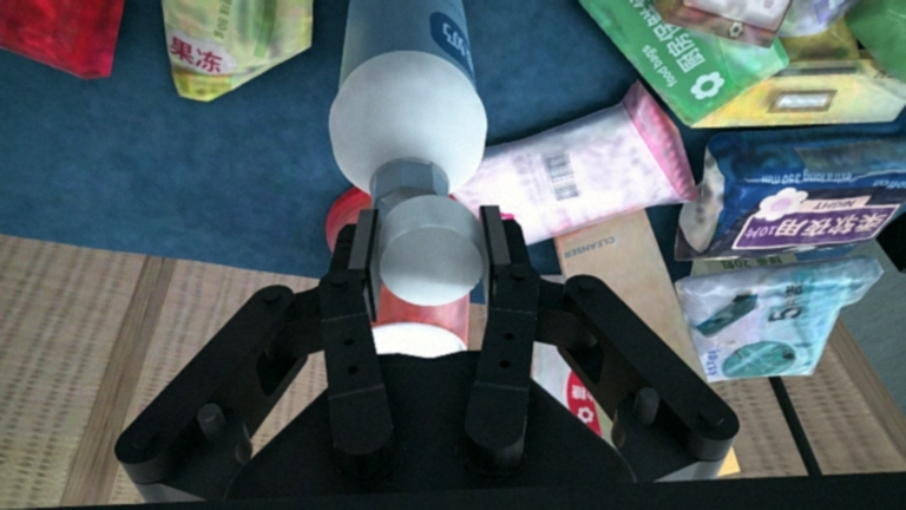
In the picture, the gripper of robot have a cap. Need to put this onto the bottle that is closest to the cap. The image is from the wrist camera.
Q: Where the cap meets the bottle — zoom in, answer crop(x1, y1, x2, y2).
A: crop(320, 100, 510, 290)
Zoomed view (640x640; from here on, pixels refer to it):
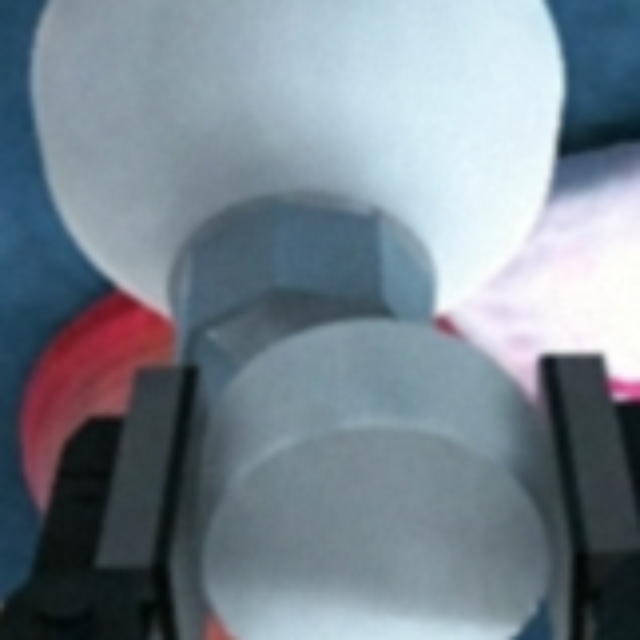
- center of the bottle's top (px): (305, 383)
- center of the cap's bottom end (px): (372, 463)
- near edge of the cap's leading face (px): (370, 318)
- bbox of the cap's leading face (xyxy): [201, 319, 540, 592]
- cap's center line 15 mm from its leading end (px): (375, 552)
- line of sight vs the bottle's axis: 46.3 degrees
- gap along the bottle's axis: 16.0 mm
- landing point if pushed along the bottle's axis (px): (367, 355)

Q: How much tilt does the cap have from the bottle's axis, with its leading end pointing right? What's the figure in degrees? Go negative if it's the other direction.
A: 0.8

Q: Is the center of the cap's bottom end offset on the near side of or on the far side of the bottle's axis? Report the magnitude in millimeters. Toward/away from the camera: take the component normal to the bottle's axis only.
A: near side, 4.3 mm

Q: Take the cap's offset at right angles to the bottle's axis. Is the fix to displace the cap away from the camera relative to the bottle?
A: Yes

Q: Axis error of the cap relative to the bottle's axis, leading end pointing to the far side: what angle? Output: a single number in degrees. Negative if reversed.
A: 12.2

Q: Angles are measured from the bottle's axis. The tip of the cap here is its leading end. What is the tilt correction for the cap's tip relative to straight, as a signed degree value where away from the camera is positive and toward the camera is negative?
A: -12.2°
